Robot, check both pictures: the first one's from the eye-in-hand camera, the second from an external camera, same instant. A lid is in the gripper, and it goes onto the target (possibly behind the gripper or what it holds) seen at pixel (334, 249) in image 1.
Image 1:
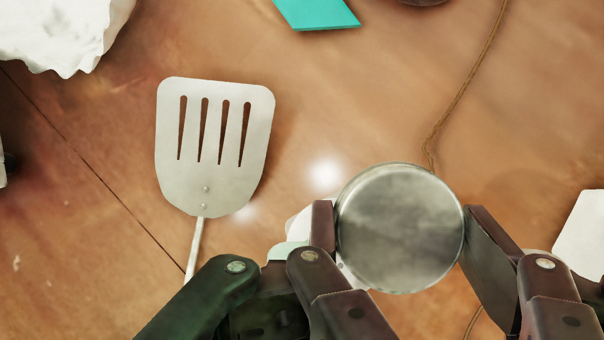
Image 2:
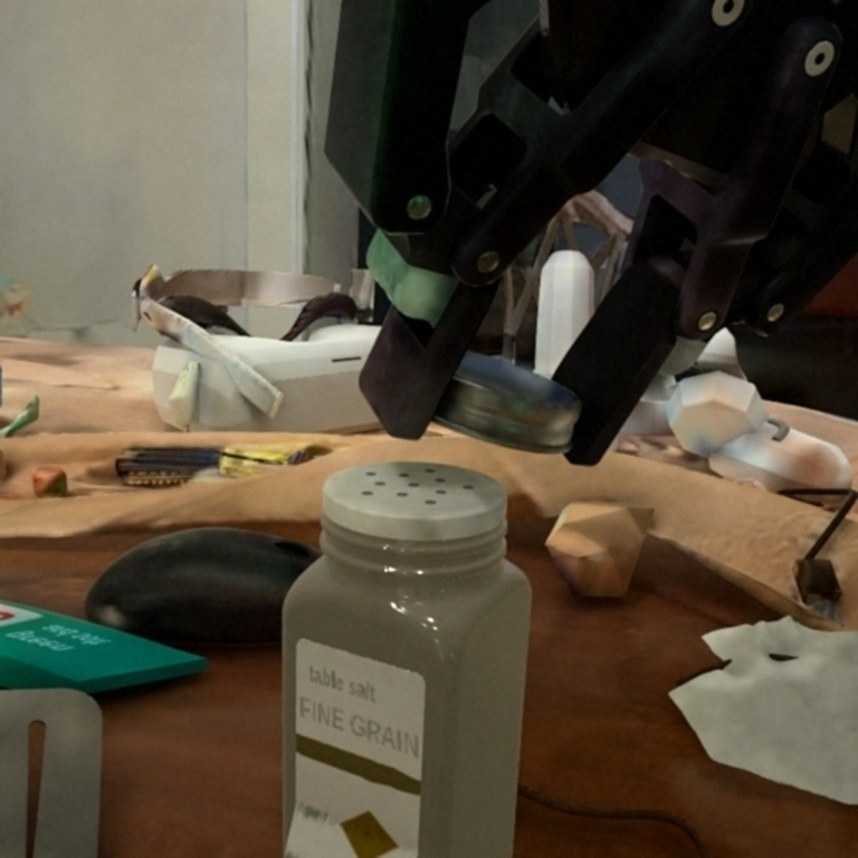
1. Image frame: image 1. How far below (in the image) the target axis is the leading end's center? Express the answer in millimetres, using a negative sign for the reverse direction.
-10

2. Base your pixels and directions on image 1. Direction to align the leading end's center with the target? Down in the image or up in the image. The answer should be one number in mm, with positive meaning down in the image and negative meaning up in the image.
10

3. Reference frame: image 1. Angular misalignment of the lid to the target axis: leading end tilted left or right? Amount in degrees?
left, 12 deg

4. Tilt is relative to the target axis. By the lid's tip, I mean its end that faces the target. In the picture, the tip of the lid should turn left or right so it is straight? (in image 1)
right

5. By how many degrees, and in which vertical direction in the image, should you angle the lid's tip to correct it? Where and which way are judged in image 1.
8° down

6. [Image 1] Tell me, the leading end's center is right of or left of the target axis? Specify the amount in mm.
right, 23 mm
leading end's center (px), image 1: [394, 224]
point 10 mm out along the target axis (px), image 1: [329, 252]
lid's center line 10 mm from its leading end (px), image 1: [399, 230]
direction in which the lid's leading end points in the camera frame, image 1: [0.02, -0.08, 1.00]
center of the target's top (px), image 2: [415, 485]
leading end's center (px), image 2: [478, 417]
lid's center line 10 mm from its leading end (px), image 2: [491, 376]
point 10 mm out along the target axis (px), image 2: [417, 439]
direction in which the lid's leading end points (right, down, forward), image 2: [-0.30, 0.93, 0.23]
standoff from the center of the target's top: 10 mm
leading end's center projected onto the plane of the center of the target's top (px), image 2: [475, 460]
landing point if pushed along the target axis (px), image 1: [395, 223]

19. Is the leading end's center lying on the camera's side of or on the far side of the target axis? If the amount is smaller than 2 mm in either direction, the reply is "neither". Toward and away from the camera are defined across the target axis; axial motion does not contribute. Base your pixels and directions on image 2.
far side

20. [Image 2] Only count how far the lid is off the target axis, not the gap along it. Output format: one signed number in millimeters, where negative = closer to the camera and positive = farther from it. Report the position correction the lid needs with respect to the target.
-22

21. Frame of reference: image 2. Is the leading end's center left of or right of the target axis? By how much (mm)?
right, 13 mm
